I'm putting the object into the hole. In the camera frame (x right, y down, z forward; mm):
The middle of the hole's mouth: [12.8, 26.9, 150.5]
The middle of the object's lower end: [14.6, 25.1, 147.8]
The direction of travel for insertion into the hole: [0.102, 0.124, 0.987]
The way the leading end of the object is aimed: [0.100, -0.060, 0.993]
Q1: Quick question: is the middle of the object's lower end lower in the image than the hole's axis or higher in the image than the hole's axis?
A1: Higher

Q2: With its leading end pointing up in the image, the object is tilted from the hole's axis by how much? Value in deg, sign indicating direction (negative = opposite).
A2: 10.6

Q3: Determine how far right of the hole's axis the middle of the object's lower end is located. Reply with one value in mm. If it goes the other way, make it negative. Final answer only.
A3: 2
